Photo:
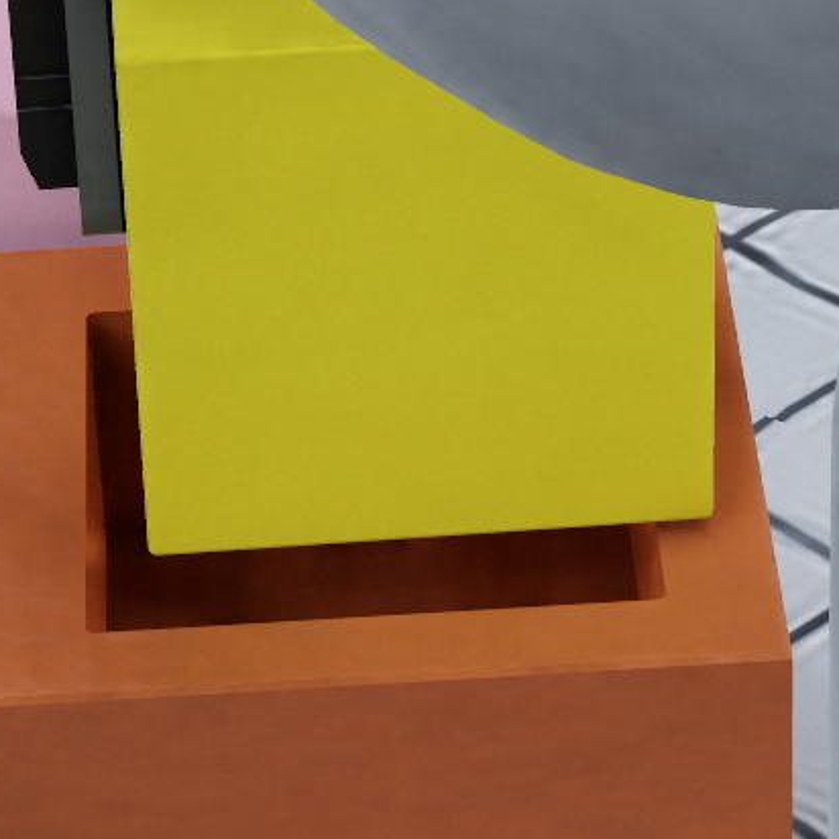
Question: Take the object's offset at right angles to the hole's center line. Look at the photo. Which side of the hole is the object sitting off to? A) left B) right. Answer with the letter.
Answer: B
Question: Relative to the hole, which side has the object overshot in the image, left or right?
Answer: Right
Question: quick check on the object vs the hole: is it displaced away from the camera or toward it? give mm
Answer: away from the camera, 12.8 mm
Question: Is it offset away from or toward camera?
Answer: Away
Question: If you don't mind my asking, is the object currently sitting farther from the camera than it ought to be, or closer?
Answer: farther
